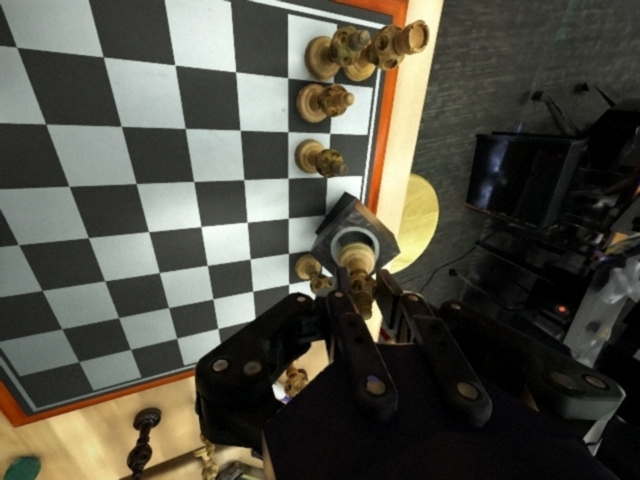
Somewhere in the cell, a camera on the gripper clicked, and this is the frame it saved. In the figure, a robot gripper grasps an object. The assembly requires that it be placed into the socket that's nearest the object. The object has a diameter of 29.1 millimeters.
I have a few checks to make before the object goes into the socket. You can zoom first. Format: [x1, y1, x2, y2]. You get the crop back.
[300, 210, 440, 350]
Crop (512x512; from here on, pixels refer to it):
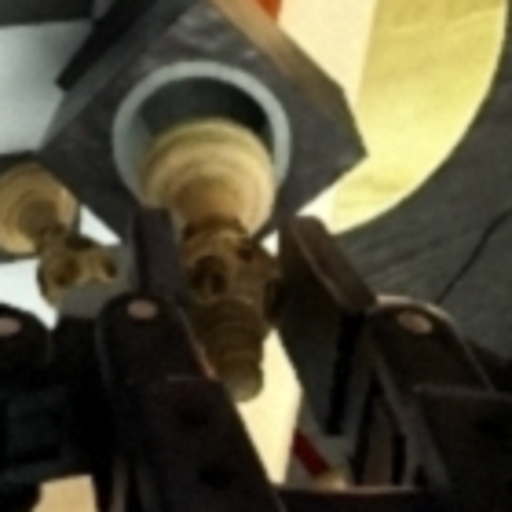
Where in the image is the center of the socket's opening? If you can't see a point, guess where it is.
(200, 145)
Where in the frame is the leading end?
(204, 173)
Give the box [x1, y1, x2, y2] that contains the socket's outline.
[127, 76, 274, 212]
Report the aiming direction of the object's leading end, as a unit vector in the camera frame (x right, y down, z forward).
[0.04, -0.41, 0.91]
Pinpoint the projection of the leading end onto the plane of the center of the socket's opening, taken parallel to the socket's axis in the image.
(204, 162)
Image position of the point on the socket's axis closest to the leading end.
(199, 155)
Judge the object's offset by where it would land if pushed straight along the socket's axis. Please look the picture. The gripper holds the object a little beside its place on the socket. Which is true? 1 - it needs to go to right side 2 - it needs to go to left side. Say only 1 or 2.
2
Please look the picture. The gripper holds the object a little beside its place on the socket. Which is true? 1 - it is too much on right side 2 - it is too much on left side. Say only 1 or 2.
1
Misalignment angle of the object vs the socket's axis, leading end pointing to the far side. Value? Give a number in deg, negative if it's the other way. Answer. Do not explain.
-5
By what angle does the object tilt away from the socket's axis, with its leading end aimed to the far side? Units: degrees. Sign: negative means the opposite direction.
-5
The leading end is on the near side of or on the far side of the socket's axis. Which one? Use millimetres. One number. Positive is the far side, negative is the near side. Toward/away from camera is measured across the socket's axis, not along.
4
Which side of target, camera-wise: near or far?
Far.
